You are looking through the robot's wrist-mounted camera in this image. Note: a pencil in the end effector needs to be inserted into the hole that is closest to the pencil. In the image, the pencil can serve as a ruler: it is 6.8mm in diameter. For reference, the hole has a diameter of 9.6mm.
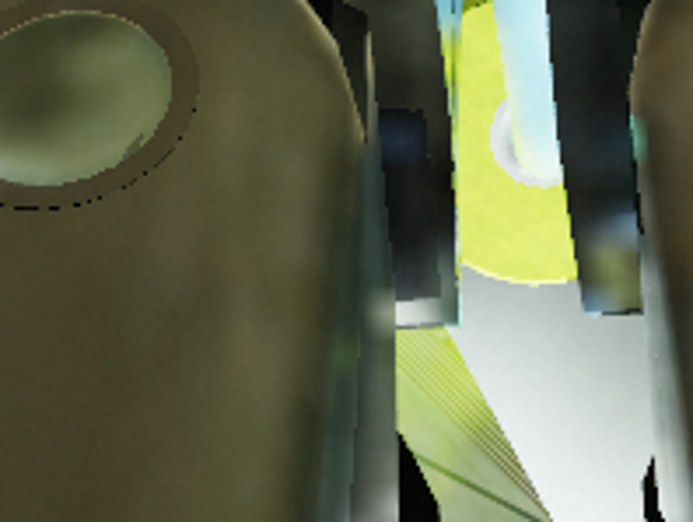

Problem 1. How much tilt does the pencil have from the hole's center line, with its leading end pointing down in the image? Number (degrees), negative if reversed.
11
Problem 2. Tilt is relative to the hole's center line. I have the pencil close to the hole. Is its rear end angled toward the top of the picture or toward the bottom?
Top
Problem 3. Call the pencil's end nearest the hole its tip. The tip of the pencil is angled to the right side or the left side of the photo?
It is angled to the right side.
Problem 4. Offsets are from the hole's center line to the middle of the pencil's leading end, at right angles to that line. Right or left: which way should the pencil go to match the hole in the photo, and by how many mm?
Right, 2.4 mm
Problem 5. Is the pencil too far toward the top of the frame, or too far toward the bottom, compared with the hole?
Too far toward the bottom
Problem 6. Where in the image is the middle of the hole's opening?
(540, 135)
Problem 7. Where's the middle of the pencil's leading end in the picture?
(549, 147)
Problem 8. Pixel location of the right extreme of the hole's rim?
(582, 135)
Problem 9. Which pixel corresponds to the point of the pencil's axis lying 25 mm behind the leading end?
(545, 89)
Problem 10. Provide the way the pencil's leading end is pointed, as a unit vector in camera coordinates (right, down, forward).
[0.00, 0.34, 0.94]
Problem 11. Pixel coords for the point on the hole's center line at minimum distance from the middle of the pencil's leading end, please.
(572, 130)
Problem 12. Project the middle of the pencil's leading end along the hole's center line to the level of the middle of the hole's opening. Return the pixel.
(519, 150)
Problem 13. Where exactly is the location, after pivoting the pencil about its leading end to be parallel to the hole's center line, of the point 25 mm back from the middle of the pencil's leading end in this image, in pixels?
(583, 144)
